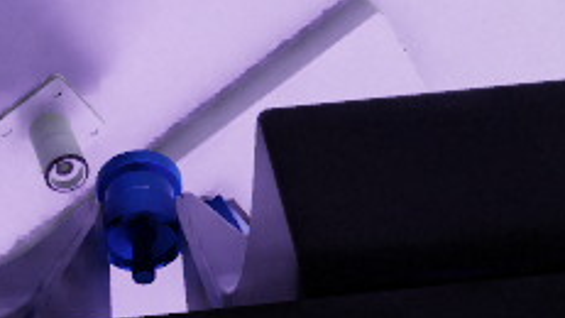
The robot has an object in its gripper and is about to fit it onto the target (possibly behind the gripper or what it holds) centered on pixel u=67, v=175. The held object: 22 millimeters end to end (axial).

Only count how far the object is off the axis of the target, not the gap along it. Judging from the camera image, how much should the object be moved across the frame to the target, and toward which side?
11.0 mm toward the left
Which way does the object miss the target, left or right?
right
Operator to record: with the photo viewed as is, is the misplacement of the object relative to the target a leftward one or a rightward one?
Rightward
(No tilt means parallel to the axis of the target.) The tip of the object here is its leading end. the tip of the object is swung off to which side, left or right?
right
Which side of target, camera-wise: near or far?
Near.
